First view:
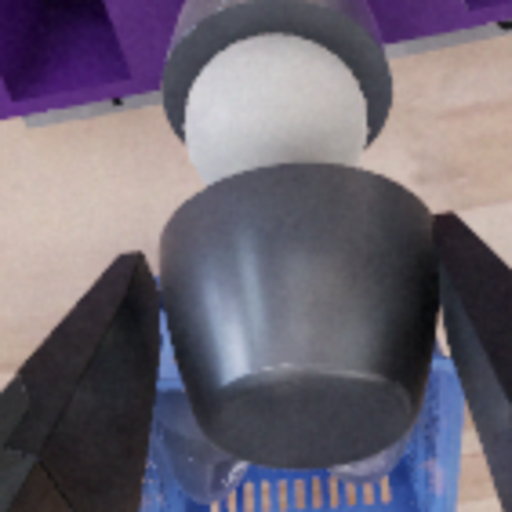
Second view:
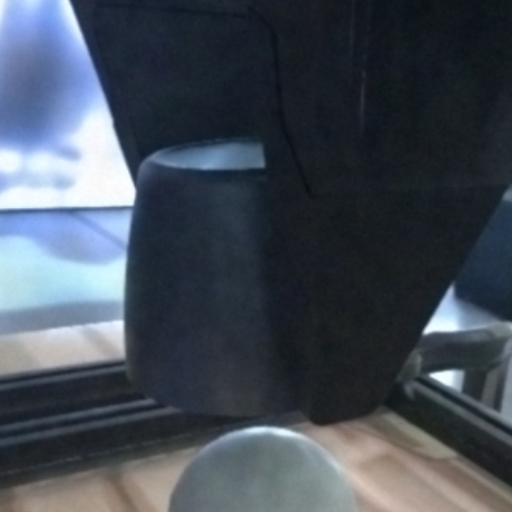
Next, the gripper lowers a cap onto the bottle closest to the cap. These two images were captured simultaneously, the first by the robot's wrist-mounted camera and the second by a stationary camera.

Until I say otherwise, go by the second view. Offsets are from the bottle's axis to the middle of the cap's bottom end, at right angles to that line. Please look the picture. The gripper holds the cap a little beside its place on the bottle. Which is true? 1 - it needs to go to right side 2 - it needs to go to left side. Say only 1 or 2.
2
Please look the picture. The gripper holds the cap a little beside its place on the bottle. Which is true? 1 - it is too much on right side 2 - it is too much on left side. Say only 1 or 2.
1
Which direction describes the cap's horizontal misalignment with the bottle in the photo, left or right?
Right
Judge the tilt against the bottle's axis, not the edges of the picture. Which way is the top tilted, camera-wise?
Toward the camera.
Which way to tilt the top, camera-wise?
Away from the camera.
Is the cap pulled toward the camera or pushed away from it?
pulled
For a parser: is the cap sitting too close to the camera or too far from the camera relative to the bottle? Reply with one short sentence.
It is too close to the camera.
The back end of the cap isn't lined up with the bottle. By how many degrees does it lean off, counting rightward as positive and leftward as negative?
-6°
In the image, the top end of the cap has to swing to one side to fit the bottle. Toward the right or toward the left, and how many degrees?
Toward the right, 6°
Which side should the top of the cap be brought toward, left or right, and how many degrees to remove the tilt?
Right, 6°
